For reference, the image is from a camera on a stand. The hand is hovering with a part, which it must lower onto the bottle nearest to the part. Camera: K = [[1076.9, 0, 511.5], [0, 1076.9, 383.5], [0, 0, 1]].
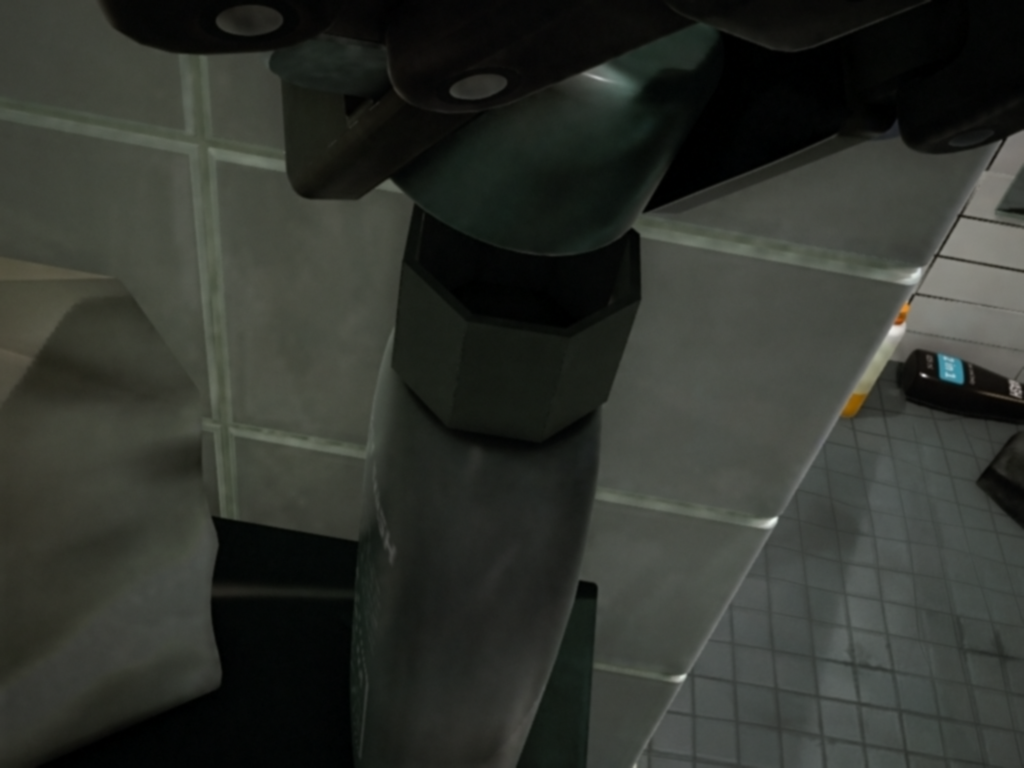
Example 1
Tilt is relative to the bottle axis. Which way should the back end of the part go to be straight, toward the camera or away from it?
Toward the camera, by 2°.
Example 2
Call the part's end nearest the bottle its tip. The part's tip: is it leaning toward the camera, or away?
toward
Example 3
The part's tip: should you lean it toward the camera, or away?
away
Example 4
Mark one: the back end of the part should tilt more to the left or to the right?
left
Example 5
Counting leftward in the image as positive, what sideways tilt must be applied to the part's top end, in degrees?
12°
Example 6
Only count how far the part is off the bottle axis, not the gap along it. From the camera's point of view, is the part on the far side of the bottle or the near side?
The far side
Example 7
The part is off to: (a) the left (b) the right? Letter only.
a
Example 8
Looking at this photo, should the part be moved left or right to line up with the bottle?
It should be moved right.
